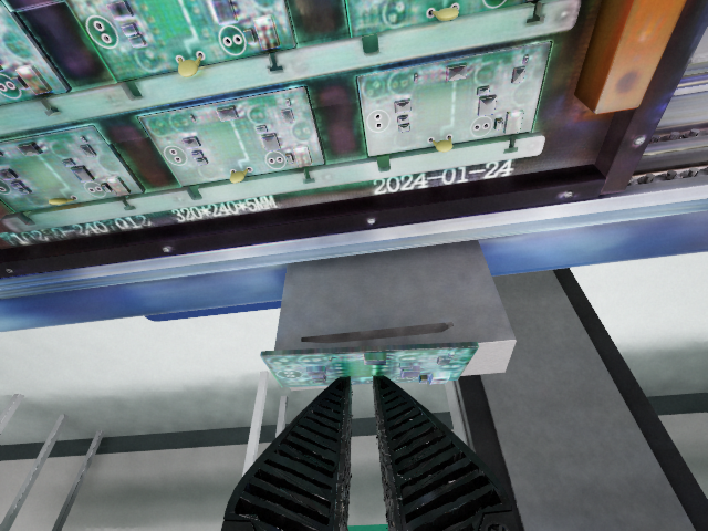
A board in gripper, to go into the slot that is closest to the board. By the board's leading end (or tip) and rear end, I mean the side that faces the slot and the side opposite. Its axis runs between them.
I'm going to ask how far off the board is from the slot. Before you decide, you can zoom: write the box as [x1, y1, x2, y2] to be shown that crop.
[170, 161, 540, 531]
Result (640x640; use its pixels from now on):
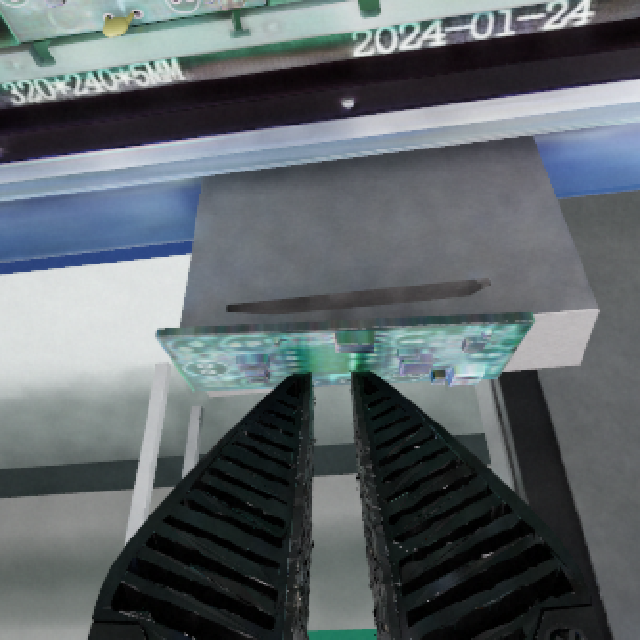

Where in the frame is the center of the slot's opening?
[355, 299]

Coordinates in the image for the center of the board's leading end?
[344, 385]

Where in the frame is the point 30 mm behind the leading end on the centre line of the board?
[344, 333]

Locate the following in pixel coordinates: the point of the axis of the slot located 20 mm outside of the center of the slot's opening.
[345, 254]

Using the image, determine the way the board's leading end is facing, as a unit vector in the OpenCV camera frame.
[0.04, 0.59, 0.81]

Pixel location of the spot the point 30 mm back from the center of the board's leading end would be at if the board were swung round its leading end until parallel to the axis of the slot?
[323, 317]

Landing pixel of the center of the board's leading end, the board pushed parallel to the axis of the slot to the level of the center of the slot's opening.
[348, 398]

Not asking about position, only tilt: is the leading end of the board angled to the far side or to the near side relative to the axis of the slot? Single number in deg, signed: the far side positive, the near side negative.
8

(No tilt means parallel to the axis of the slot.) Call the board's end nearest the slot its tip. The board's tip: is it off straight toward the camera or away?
Away, by 8°.

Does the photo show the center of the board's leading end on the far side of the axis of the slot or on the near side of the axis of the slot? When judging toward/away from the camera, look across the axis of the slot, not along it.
near side

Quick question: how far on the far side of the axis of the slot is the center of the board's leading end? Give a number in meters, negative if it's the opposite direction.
-0.024

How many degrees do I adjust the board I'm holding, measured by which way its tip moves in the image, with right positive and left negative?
6°
